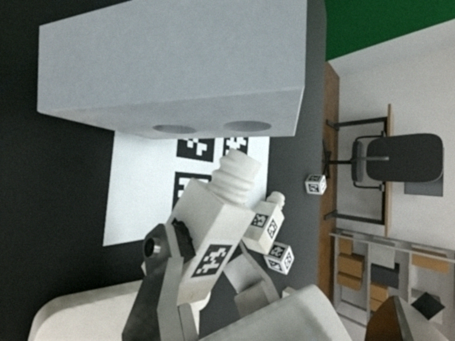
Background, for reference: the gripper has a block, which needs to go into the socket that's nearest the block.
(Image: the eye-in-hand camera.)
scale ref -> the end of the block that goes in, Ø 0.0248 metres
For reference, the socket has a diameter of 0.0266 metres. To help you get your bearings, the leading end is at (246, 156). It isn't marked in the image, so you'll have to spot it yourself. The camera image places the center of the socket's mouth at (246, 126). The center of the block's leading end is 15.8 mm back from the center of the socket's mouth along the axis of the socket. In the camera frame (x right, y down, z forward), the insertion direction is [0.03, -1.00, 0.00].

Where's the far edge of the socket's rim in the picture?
(246, 131)
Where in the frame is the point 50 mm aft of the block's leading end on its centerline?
(202, 232)
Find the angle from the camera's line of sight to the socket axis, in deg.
77°
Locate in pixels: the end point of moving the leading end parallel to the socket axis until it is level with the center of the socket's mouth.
(247, 127)
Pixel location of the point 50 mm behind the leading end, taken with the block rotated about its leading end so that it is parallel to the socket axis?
(244, 245)
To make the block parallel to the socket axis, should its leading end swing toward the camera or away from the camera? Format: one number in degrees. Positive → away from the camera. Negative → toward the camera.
0
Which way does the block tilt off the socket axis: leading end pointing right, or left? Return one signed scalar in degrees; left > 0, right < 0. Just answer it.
-28
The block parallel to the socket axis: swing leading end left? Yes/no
yes
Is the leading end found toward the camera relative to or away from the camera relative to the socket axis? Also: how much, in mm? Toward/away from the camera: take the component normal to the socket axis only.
Hard to tell from this view: somewhere between 1.0 mm toward and 10.0 mm away. I'd look again from closer, or from another side.
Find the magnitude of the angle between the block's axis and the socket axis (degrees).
28°
